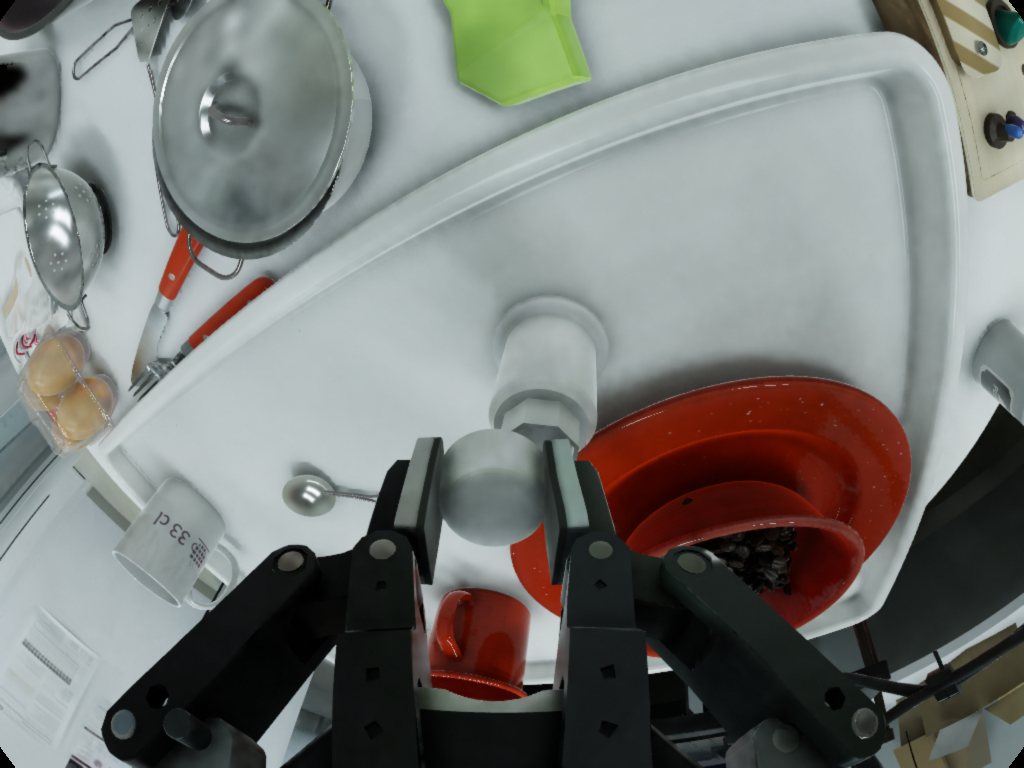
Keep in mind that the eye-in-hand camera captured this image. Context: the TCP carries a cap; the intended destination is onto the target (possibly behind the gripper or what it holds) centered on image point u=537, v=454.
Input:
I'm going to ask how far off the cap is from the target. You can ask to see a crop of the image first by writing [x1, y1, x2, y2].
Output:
[370, 320, 650, 600]
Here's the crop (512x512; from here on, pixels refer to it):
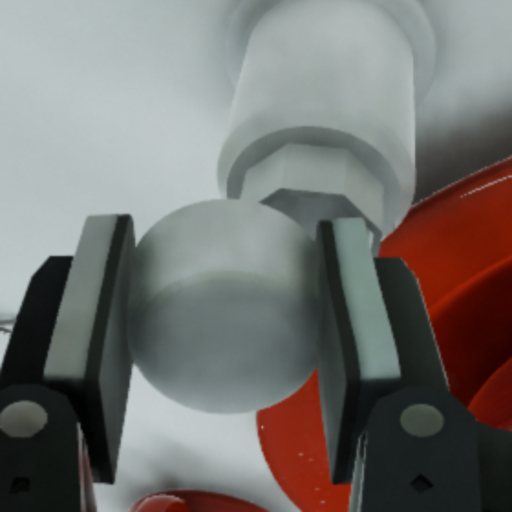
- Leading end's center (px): (226, 286)
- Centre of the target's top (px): (306, 246)
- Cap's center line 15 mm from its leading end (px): (226, 343)
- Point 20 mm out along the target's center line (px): (295, 336)
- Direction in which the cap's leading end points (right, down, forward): [-0.03, -0.36, 0.93]
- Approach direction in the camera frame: [0.13, -0.56, 0.82]
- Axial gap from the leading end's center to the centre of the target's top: 0.0111 m
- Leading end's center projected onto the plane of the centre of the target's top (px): (237, 240)

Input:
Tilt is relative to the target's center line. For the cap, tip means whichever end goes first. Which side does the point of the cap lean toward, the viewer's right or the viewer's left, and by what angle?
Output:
The viewer's left, 7.6°

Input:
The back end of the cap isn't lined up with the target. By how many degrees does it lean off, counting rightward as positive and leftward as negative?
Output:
+7.6°

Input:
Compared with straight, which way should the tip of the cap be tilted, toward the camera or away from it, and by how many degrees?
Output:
Toward the camera, 14.3°

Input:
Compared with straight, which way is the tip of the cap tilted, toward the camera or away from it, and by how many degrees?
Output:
Away from the camera, 14.3°
